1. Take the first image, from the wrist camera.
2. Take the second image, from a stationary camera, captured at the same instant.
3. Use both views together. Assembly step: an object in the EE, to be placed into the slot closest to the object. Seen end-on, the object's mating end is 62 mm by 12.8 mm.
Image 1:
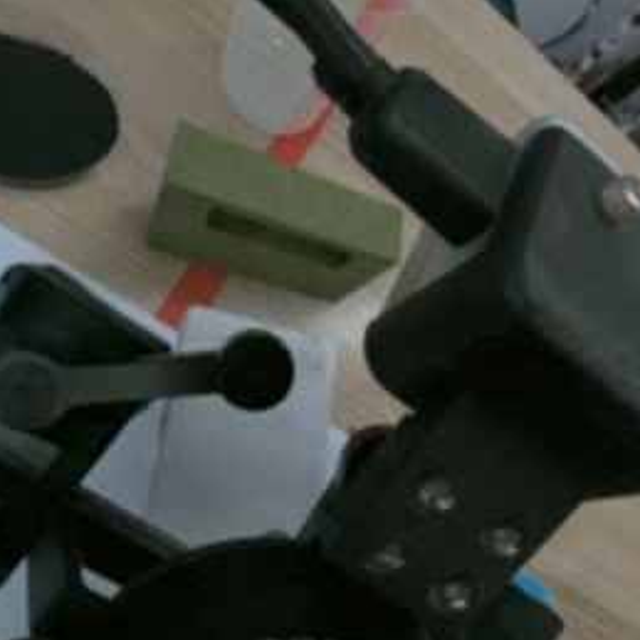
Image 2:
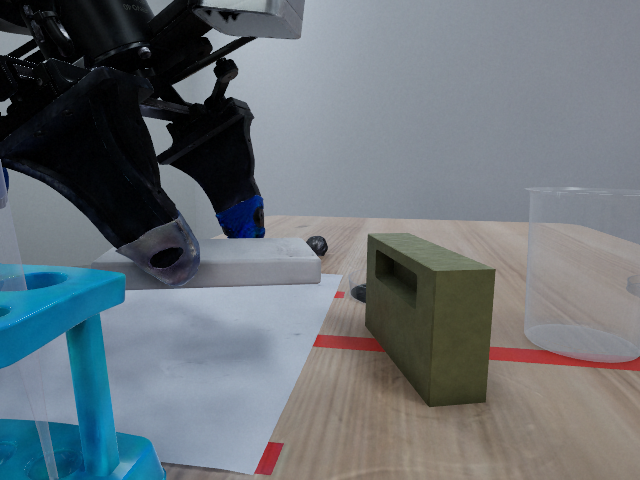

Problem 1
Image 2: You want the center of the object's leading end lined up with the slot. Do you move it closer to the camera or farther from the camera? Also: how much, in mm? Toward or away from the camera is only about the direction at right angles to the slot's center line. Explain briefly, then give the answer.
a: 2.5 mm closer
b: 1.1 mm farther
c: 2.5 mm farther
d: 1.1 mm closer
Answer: Image 2: leading end at (311, 258), slot at (393, 275)
Image 1: leading end at (263, 325), slot at (281, 241)
Let g be the gap along the axis, d the offset away from image 2's camera, and s the offset downward in image 2
s ≈ -10.7 mm
In image 2 it looks 42.7 mm out along the axis: 0.95 g + 0.32 d + 0.01 s = 42.7
In image 1 it looks -1.8 mm across the axis (right is positive): -1.0 d - 0.07 s = -1.8
Solving: g = 44.2 mm, d = 2.5 mm
Final answer: a
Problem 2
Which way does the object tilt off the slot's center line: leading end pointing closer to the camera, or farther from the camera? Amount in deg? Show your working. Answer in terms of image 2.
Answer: If it were straight, the object would be seen about 81° from end-on
It's seen about 81° from end-on
Its back end leans 81 - 81 = 0°
Final answer: 0°
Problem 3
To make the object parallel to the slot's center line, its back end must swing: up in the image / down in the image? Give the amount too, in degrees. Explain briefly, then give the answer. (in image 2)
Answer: Leading end at (311, 258)
50 mm back along its center line: (215, 260)
If it were straight, that would be at (215, 260)
The difference has a component of 0.4 px up in the image
At about 1.94 px/mm, that's 0.4 / 1.94 = 0.2 mm
Its back end leans asin(0.2 / 50) = 0° that way
Final answer: 0°
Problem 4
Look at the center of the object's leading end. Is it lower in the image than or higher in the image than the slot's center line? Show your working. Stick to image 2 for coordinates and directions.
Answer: Leading end at (311, 258), slot at (393, 275)
Gap along the axis ≈ 44.3 mm
Pushed straight in, it lands at (391, 256)
Its miss has a component of 19.6 px up in the image
Scale that way ≈ 1.83 px/mm
Offset = 19.6 / 1.83 = 10.7 mm
Final answer: Higher
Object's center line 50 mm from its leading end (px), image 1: (244, 453)
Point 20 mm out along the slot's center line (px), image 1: (275, 281)
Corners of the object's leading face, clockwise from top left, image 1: (190, 300), (338, 339), (324, 346), (184, 310)
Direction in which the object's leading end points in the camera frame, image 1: [0.11, -0.95, 0.29]
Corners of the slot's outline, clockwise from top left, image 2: (376, 248), (417, 274), (415, 310), (375, 276)
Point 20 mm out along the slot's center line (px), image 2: (357, 277)
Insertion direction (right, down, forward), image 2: [0.98, -0.02, 0.17]
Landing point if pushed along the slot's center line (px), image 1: (279, 227)
